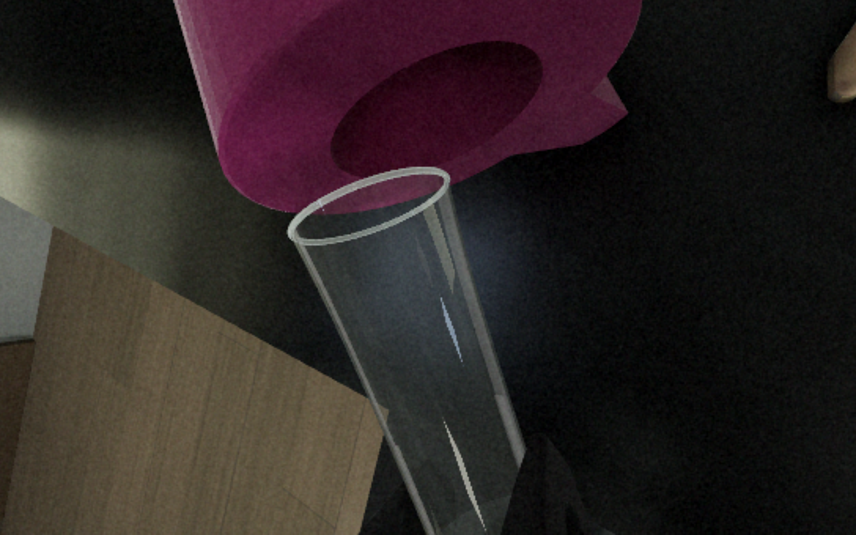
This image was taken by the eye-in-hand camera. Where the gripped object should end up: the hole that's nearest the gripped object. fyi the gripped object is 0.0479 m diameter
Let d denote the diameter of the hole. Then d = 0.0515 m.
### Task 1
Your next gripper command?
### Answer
Swing the gripped object's tail end 3 degrees towards the camera, pivoting on its leading end. Move the gripped object 24.1 mm right and 26.0 mm towards the camera. Then guide it straight in.
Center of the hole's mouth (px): (438, 122)
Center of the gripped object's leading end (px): (370, 207)
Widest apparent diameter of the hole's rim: 230 px
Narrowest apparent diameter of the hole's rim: 104 px
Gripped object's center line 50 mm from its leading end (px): (435, 380)
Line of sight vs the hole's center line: 64 degrees
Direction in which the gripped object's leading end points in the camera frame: [-0.36, -0.91, 0.23]
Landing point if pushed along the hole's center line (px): (366, 195)
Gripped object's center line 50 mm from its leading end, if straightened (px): (436, 380)
